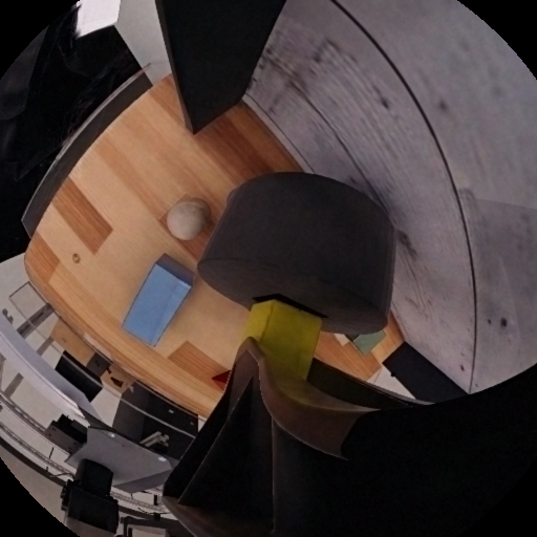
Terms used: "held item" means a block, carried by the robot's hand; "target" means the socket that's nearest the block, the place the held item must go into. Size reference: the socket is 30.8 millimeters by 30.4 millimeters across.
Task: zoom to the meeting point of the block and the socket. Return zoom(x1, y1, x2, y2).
zoom(230, 270, 360, 400)
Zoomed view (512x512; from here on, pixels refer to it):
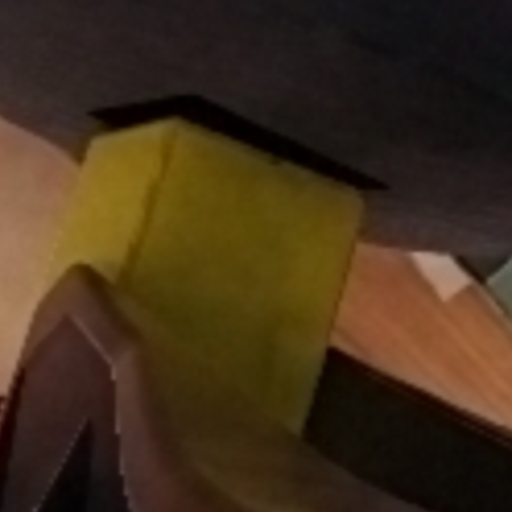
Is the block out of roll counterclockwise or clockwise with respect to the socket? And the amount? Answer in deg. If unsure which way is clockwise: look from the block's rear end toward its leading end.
Counterclockwise, 5°
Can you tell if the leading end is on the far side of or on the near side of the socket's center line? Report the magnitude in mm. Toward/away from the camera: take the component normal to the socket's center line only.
Can't tell exactly from this view: probably between 2 mm to the far side and 13 mm to the far side. A closer look or another angle would help.
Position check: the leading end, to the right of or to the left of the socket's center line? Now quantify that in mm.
0 mm
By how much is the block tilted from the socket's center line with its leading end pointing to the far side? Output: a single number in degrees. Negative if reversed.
0
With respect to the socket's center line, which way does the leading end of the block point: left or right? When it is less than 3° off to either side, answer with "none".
none
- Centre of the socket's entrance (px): (230, 150)
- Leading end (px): (224, 162)
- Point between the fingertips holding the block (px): (167, 318)
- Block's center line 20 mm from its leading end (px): (180, 305)
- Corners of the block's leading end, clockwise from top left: (91, 132), (174, 112), (374, 192), (260, 198)
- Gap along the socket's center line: 1 mm
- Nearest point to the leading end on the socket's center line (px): (229, 155)
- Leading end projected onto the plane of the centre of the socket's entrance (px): (225, 157)
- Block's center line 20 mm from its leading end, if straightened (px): (177, 304)
